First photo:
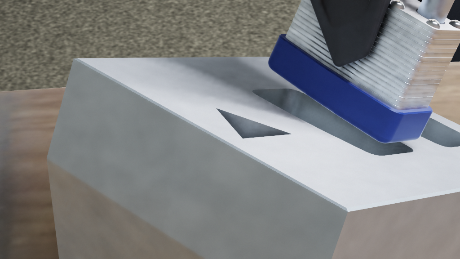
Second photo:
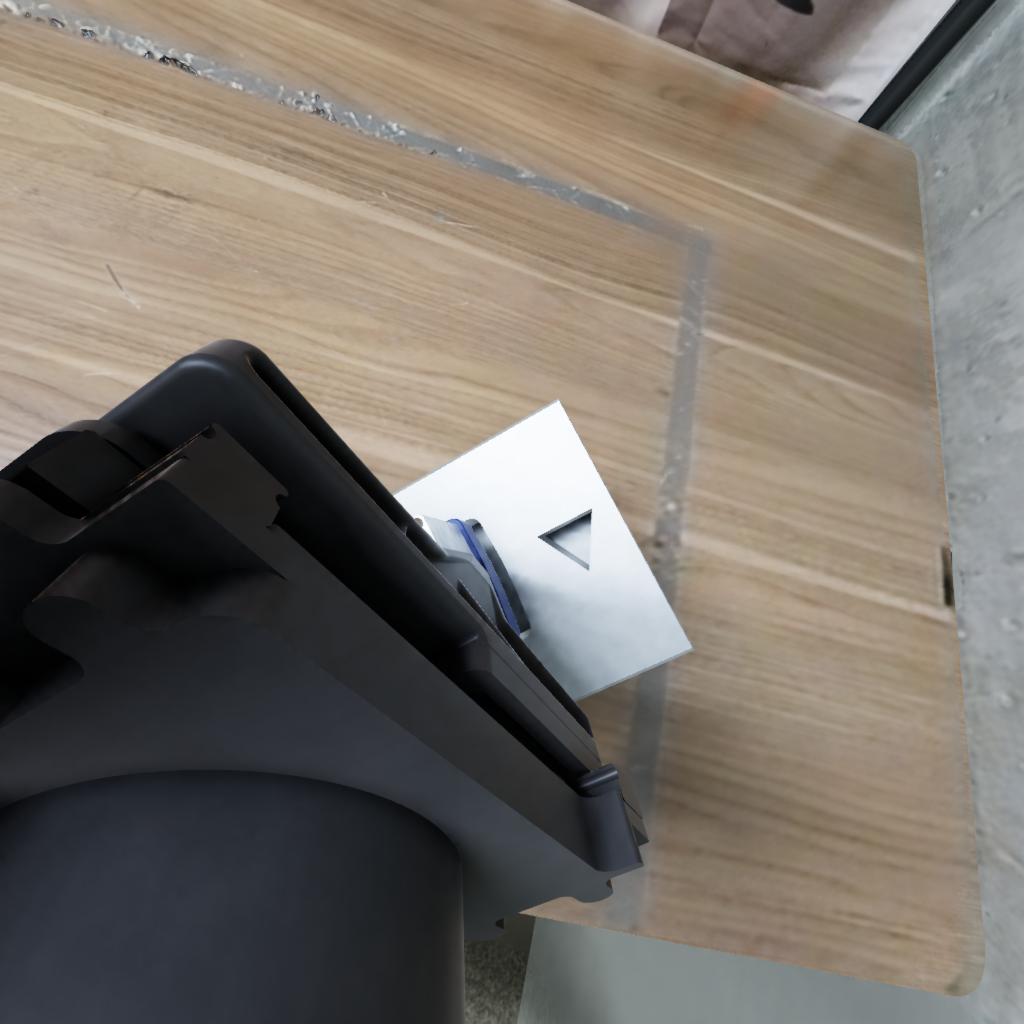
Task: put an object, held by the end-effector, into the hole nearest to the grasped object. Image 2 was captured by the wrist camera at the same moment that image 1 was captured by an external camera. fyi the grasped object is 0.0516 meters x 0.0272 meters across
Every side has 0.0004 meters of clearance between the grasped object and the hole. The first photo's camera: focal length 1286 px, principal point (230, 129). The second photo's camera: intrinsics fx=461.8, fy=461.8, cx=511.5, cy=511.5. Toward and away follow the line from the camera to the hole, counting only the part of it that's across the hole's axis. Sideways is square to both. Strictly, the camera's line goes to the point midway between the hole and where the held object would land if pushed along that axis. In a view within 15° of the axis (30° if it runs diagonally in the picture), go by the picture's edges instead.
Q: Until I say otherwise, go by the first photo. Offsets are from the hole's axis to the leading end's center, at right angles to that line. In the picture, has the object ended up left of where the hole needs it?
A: No

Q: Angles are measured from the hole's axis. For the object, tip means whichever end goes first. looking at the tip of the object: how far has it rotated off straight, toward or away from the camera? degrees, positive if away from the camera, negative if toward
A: +3°

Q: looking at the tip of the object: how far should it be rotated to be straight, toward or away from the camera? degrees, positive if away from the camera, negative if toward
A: -3°

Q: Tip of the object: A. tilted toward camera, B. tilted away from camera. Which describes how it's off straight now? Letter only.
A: B

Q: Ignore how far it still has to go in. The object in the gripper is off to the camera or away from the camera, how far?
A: Away from the camera, 1.4 mm.

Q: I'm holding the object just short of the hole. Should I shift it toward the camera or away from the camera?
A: I should shift it toward the camera.

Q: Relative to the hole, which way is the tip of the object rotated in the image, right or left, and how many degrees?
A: Left, 6 degrees

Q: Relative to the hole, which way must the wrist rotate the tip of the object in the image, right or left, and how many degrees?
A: Right, 6 degrees

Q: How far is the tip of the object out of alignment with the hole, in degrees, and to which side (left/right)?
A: 6 degrees, left
